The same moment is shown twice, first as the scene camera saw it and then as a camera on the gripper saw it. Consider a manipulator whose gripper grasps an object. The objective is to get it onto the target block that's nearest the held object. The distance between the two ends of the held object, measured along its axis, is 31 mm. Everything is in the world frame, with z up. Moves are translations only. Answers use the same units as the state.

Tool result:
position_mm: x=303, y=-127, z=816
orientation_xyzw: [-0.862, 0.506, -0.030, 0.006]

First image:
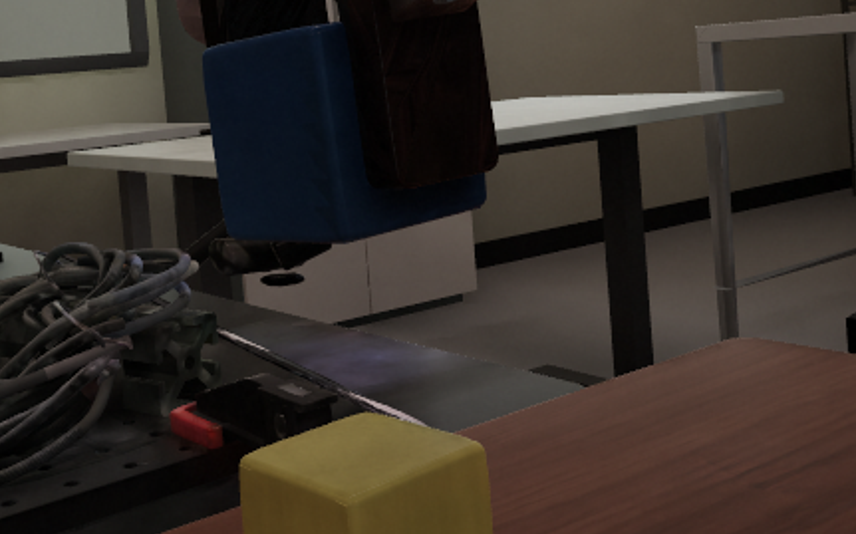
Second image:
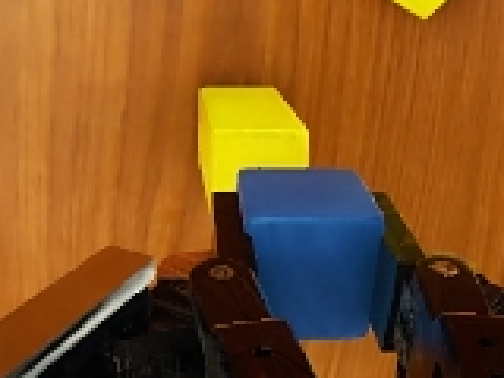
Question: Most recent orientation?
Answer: [-0.862, 0.506, -0.030, 0.006]
